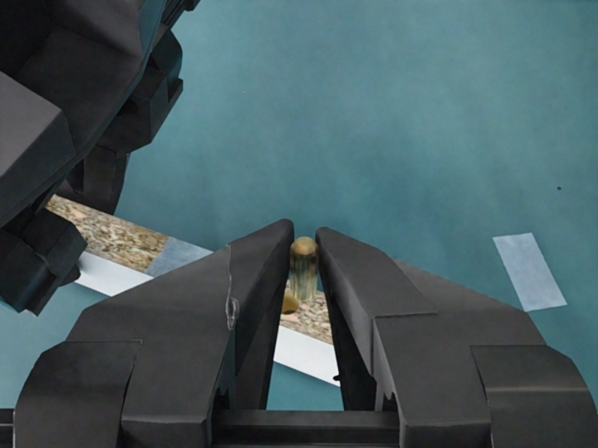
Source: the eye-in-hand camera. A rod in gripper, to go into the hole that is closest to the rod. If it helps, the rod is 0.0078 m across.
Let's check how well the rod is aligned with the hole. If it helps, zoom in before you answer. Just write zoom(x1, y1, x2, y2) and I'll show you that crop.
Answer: zoom(230, 220, 380, 370)
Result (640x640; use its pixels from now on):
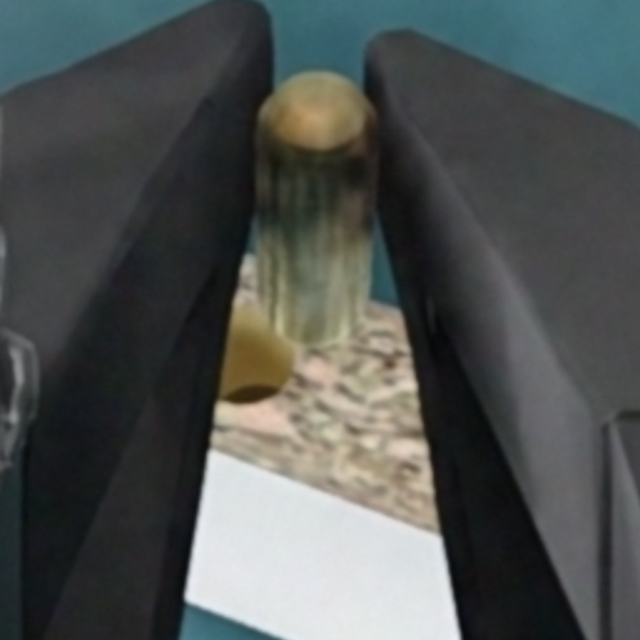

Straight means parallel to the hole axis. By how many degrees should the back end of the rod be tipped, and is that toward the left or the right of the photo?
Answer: 5°, toward the left.

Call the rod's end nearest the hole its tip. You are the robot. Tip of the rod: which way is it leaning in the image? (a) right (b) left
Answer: b

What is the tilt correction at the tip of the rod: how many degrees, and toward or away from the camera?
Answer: 8° away from the camera

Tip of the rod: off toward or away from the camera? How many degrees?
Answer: Toward, 8°

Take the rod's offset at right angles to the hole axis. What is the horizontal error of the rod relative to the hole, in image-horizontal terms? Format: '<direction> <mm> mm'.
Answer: right 5 mm

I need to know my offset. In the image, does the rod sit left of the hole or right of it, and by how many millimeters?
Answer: Right of it, 5 mm

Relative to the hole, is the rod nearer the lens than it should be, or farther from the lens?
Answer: Nearer

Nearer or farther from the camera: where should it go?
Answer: farther
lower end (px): x=311, y=311
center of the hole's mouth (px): x=243, y=356
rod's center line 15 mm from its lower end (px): x=315, y=193
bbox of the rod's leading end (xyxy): [260, 267, 362, 356]
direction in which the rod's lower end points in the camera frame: [-0.01, 0.60, 0.80]
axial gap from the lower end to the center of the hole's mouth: 16 mm
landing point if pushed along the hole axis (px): x=322, y=390
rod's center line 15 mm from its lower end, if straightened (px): x=299, y=225
